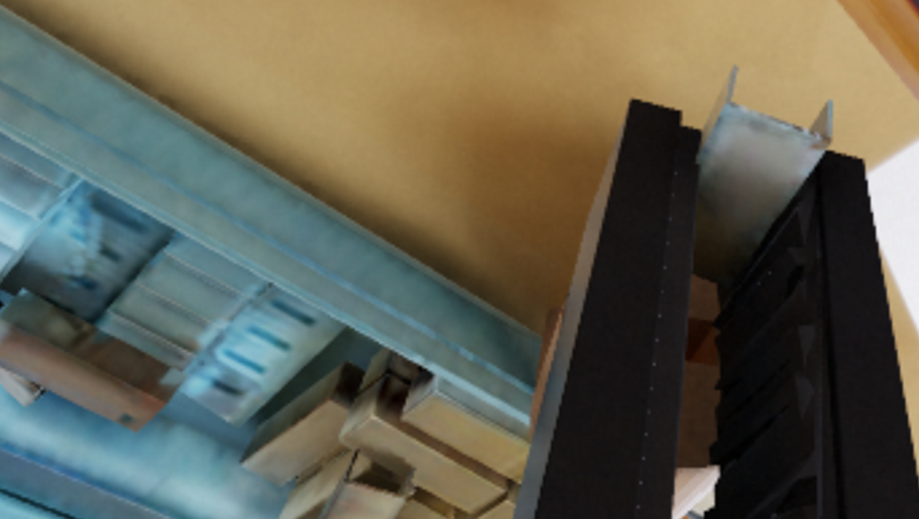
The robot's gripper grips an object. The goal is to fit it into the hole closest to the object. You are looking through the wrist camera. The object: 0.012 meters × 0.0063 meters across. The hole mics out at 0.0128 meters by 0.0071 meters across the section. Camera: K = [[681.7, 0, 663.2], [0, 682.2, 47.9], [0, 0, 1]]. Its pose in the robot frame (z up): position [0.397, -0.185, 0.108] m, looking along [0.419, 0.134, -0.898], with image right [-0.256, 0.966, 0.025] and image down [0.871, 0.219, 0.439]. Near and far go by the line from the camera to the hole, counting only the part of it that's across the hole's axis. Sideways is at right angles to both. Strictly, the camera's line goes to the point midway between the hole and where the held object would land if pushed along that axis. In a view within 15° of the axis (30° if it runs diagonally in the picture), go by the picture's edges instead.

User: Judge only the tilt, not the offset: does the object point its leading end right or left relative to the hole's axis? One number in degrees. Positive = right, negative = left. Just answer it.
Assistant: -0.9

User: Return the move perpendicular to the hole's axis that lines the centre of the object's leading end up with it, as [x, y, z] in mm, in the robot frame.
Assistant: [0.9, 3.2, 3.1]

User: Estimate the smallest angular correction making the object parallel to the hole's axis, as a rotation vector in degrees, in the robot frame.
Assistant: [0, -1, 1]

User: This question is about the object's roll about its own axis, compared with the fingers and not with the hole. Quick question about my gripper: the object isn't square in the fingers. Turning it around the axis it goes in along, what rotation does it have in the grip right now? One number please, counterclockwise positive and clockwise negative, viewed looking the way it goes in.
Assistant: -7.0°

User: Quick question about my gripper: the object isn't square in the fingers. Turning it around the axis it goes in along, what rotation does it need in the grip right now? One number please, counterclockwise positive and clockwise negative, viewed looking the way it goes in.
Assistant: 7.0°

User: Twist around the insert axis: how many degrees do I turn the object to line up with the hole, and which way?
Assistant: 9.9°, counterclockwise

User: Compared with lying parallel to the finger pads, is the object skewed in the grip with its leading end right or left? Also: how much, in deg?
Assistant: 0.0 degrees

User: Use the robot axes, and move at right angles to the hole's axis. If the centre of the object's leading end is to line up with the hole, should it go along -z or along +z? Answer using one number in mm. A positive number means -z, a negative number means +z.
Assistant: -3

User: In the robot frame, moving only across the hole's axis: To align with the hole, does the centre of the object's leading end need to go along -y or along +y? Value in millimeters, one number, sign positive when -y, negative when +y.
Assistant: -3

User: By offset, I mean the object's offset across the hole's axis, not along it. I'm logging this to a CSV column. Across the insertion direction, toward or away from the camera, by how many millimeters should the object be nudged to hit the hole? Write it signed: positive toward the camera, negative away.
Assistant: 2

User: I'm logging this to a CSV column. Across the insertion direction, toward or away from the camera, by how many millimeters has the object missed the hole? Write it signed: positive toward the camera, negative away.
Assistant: -2

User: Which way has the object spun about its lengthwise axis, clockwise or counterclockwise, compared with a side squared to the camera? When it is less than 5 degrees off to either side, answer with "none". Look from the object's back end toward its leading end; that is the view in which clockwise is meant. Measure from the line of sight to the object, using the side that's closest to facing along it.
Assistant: counterclockwise

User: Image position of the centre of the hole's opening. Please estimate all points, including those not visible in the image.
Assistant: [678, 337]

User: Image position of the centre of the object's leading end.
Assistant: [692, 253]

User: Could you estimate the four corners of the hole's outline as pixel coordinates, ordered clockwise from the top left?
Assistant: [640, 308], [716, 321], [717, 366], [636, 353]

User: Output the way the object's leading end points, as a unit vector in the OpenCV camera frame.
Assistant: [-0.26, 0.70, 0.66]

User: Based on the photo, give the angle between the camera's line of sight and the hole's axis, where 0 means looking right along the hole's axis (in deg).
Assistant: 28.6

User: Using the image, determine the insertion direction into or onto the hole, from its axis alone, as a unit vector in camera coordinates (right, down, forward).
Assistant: [-0.25, 0.71, 0.66]

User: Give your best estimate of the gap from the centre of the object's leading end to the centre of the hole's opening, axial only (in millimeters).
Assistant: 19

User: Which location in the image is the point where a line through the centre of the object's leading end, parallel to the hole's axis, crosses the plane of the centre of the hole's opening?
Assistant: [659, 313]

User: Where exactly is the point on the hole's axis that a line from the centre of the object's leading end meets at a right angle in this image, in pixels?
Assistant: [714, 278]
